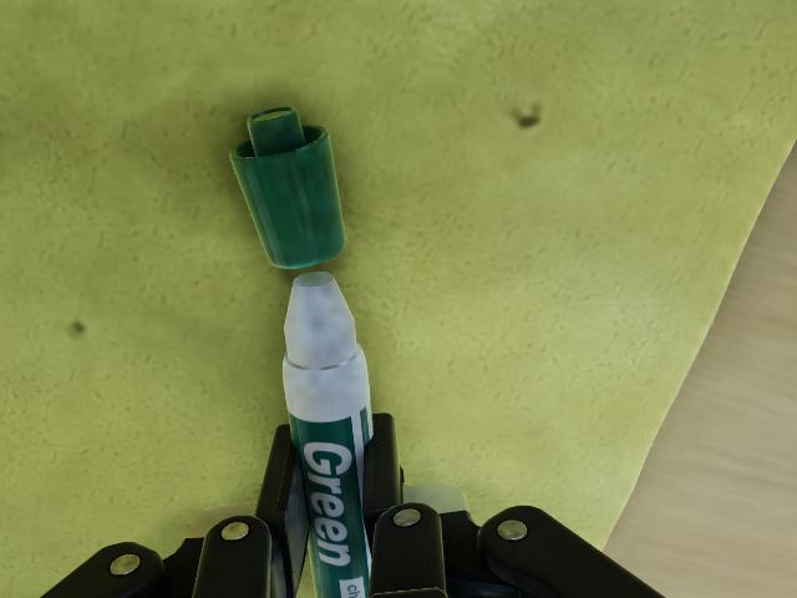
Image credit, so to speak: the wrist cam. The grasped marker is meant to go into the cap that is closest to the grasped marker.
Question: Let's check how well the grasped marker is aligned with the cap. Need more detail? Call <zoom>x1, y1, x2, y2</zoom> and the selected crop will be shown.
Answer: <zoom>160, 230, 510, 580</zoom>
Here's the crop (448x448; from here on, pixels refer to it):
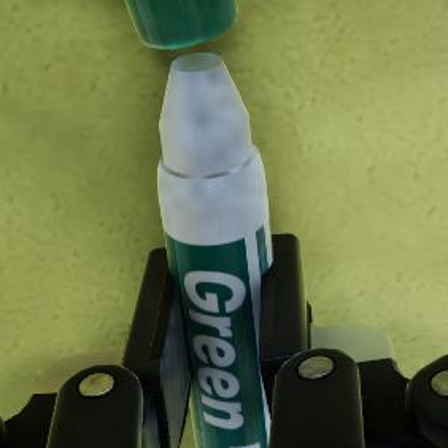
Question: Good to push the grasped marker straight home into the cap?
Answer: Not yet. Swing the grasped marker's back end 7° right and 2° away from the camera, pivoting on its leading end. Shift the grasped marker 3.5 mm away from the camera. Then guide it straight in.
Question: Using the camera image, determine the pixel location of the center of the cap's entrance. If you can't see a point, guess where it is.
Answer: [189, 26]
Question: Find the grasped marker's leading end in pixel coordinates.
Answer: [196, 62]
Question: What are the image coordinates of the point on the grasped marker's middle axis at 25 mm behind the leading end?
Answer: [214, 201]
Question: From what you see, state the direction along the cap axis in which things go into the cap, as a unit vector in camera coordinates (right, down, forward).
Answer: [-0.19, -0.87, -0.46]
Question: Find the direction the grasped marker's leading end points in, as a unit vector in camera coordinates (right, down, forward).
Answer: [-0.07, -0.91, -0.40]
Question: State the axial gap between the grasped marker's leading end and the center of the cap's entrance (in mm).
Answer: 4.7
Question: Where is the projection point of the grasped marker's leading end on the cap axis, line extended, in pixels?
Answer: [196, 53]
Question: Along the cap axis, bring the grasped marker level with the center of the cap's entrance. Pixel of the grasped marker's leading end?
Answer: [189, 34]
